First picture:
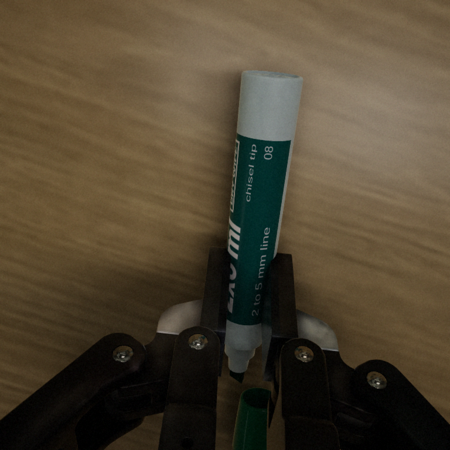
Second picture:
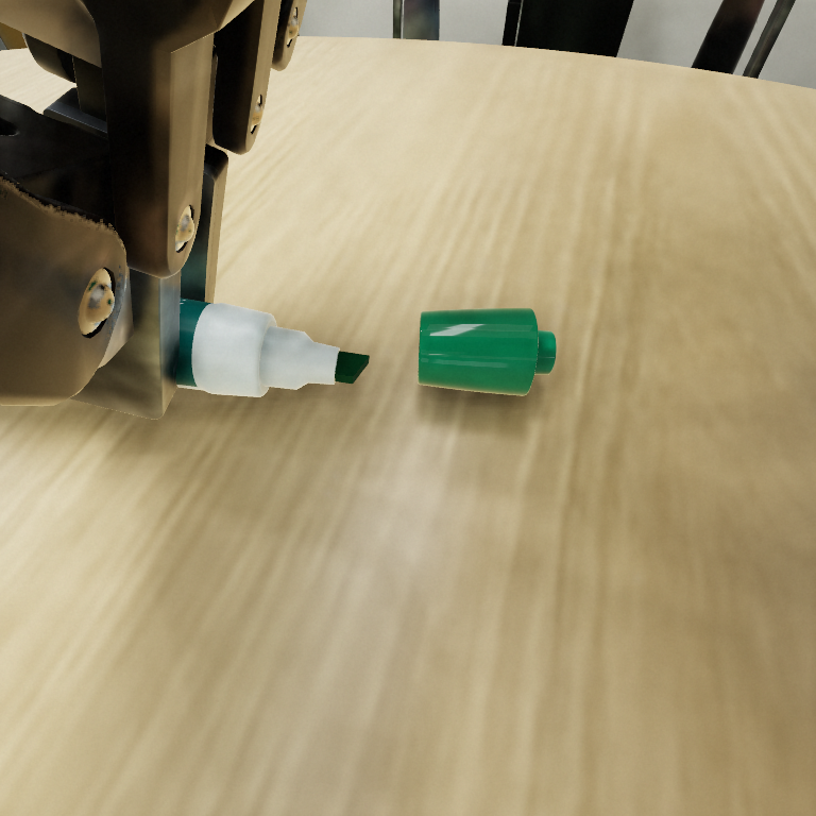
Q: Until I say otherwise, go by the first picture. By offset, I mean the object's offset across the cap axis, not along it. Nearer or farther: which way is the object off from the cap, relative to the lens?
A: Nearer
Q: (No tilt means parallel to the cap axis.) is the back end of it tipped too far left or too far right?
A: right
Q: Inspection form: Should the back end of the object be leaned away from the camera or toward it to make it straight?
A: The back end should be leaned 8° away from the camera.
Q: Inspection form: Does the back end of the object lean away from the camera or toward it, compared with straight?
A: The back end leans 8° toward the camera.
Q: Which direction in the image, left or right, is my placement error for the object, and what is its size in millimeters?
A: Left, 9 mm
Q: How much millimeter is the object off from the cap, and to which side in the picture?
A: 9 mm to the left
